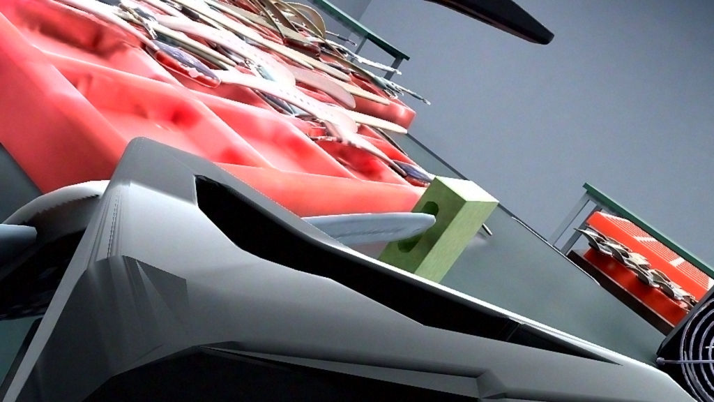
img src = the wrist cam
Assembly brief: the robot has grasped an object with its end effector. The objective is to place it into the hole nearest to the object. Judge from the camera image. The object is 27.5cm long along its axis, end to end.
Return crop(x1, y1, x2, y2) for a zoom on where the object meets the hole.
crop(330, 140, 510, 320)
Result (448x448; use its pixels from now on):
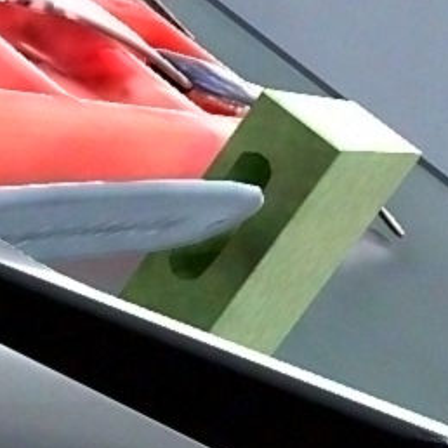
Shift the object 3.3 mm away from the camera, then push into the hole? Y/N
Yes. It's already straight, so go ahead.
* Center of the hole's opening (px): [220, 218]
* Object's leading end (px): [235, 217]
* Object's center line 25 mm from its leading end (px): [175, 220]
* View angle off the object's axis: 20°
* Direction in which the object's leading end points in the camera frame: [0.45, 0.02, 0.89]
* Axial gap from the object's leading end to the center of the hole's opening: 2.2 mm
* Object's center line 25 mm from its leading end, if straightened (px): [174, 222]
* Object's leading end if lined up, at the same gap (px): [215, 218]
